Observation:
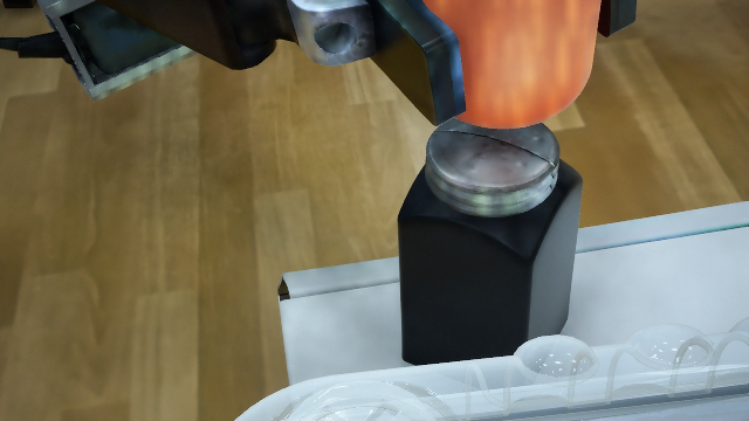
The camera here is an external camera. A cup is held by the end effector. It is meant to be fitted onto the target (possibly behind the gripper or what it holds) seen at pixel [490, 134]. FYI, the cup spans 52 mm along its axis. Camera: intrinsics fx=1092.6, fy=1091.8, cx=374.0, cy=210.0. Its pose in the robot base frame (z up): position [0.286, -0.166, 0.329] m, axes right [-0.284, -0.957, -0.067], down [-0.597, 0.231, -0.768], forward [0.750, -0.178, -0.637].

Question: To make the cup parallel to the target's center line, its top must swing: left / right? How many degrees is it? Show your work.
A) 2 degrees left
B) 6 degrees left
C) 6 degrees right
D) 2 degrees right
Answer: Bottom at (497, 49)
10 mm back along its center line: (502, 21)
If it were straight, that would be at (497, 8)
The difference has a component of 4.8 px right
At about 4.82 px/mm, that's 4.8 / 4.82 = 1.0 mm
Its top leans asin(1.0 / 10) = 6° that way, so its bottom points left
Answer: B
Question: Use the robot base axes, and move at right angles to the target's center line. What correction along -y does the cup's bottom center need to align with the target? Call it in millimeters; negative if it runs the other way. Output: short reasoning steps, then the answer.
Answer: Move right ≈ -1.5 mm, along [-0.36, -0.93, 0.00]
Move farther from the camera ≈ 1.1 mm, along [0.93, -0.36, 0.00]
y: -1.5 × -0.93 + 1.1 × -0.36 = 1.0 mm
Answer: -1.0
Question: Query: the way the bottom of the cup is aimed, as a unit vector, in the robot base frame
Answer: [0.41, -0.05, -0.91]
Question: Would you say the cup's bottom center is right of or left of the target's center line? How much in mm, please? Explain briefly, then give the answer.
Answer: Bottom at (497, 49), target at (490, 134)
Gap along the axis ≈ 23.4 mm
Pushed straight on, it lands at (496, 137)
Its miss has a component of 6.7 px right
Scale that way ≈ 4.37 px/mm
Offset = 6.7 / 4.37 = 1.5 mm
Answer: 1.5 mm right
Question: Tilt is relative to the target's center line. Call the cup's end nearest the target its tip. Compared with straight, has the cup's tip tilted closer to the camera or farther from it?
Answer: Farther from the camera.
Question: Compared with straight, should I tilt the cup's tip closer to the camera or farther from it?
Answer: Closer to the camera.
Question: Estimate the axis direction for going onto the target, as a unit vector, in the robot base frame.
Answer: [0.00, 0.00, -1.00]
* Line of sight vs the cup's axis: 35 degrees
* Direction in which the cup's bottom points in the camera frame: [-0.01, 0.45, 0.89]
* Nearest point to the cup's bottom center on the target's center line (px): (490, 47)
